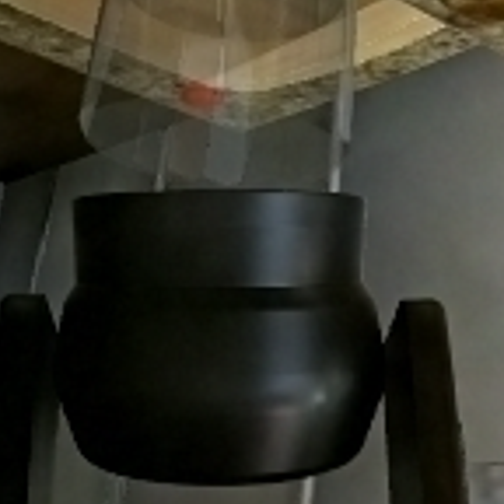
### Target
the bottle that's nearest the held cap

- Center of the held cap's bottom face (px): (219, 203)
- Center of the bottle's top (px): (211, 149)
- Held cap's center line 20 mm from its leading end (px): (219, 324)
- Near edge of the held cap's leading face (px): (226, 189)
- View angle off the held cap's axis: 85 degrees
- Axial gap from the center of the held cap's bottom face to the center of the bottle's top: 7.7 mm
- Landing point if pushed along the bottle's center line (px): (224, 159)
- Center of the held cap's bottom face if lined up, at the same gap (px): (206, 194)

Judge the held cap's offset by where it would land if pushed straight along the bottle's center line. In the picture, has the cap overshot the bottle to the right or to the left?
It has overshot to the right.

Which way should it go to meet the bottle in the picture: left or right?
Left

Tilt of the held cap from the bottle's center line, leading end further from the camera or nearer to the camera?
Nearer

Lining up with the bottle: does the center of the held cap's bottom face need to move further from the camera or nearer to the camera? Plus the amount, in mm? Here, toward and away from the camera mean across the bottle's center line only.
4.2 mm nearer

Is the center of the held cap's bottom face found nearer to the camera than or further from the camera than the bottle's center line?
Further
